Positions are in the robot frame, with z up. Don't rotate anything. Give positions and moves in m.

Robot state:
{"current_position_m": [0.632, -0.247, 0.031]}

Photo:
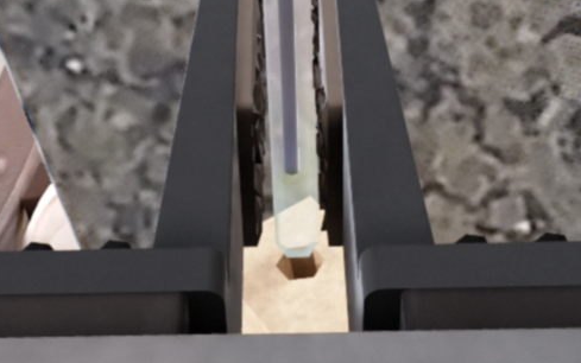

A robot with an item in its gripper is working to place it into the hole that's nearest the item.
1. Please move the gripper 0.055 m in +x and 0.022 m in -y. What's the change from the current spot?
[0.055, -0.022, 0.000]
